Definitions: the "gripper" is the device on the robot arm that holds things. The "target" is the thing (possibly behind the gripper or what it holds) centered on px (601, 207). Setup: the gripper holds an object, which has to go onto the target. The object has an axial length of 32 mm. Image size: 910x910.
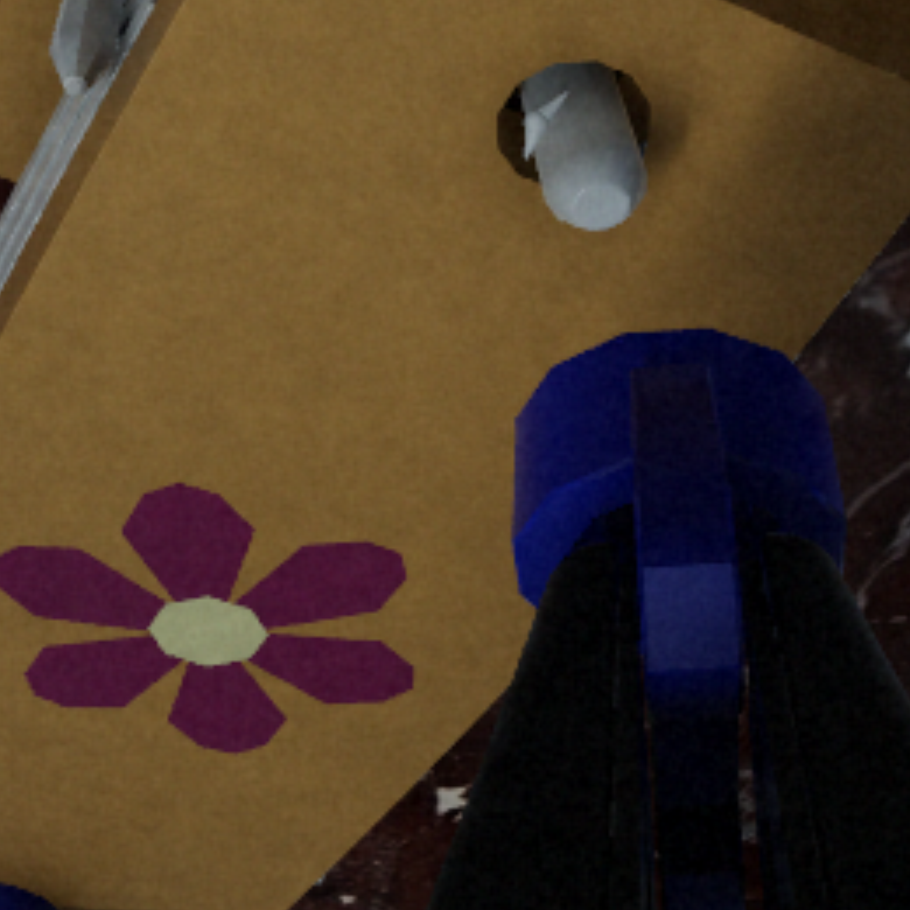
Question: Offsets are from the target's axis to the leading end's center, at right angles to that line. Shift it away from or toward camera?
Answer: Away

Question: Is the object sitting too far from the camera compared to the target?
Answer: No

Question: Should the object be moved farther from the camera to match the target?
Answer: Yes

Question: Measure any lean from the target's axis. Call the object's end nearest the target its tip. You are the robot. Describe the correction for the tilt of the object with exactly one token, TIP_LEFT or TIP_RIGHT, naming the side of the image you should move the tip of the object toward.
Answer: TIP_LEFT
